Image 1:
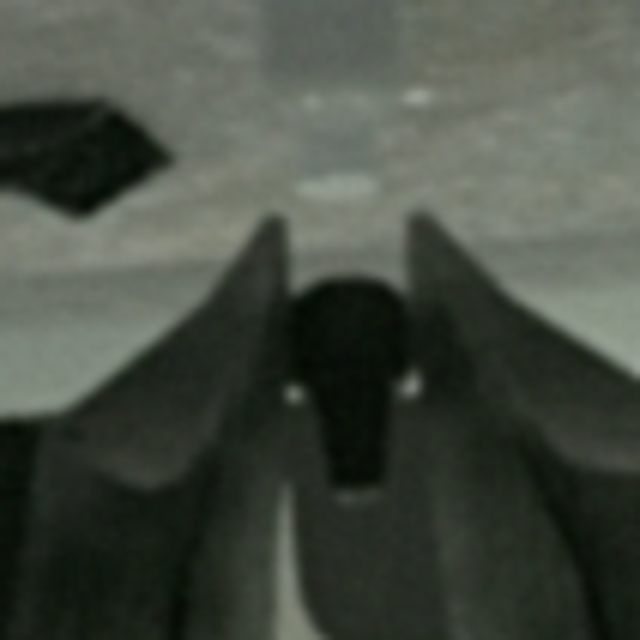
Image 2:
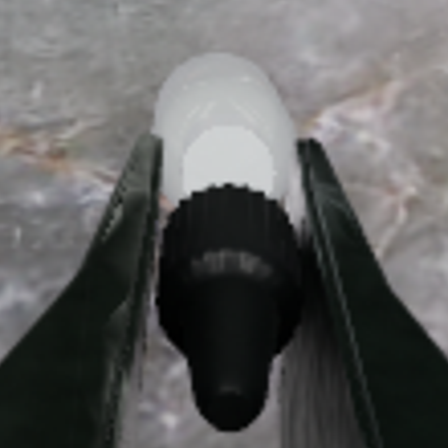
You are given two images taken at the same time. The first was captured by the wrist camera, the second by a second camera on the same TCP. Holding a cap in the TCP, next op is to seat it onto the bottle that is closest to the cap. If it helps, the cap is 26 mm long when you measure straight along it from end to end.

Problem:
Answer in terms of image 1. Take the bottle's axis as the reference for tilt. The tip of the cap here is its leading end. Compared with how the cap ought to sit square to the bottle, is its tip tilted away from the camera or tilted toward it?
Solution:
Away from the camera

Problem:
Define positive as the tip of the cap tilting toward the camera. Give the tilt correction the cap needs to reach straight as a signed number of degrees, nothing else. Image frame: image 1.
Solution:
19.9

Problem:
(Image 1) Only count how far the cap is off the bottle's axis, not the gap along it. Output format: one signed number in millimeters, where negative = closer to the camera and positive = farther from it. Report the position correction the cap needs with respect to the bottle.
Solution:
4.1

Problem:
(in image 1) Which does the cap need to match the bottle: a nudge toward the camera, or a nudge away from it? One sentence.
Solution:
It needs a nudge away from the camera.
